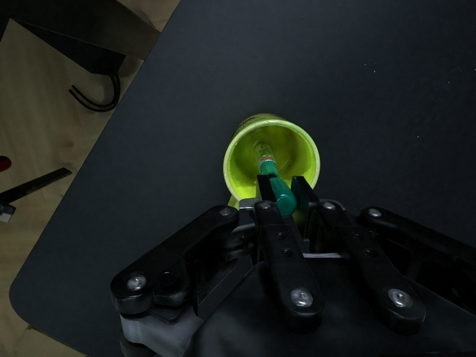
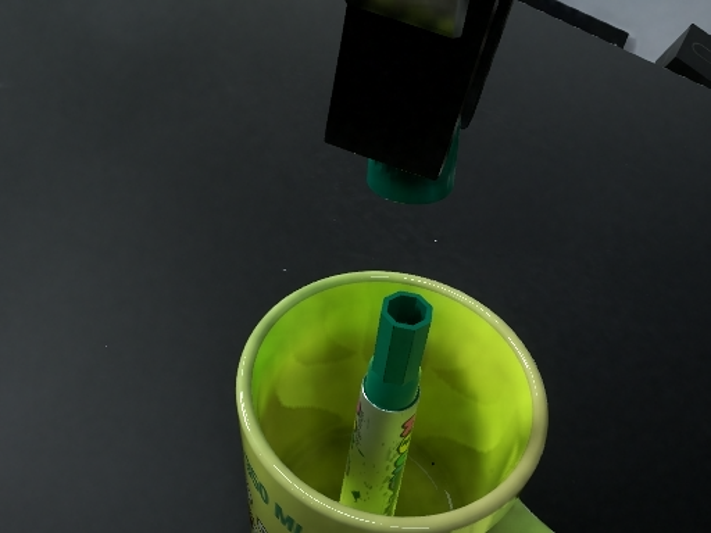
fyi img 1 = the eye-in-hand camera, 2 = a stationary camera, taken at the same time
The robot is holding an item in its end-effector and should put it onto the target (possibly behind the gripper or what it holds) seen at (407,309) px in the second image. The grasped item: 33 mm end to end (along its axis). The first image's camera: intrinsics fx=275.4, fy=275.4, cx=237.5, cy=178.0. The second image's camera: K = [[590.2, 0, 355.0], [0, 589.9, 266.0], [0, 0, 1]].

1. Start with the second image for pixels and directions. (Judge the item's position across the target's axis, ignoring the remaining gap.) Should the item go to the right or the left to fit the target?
It should go to the right.
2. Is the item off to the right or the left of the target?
It's off to the left.
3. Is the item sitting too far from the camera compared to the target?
No
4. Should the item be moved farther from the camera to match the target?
Yes
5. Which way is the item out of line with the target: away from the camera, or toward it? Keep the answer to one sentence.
It is out of line toward the camera.
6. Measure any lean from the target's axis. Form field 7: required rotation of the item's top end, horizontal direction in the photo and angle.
Right, 3.9°
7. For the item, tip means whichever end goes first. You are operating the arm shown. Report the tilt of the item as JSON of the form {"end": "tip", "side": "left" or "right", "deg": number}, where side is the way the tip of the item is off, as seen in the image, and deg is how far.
{"end": "tip", "side": "right", "deg": 3.9}
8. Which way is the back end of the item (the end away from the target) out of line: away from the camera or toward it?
Away from the camera
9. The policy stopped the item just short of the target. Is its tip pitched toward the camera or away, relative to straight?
Its tip is pitched toward the camera.
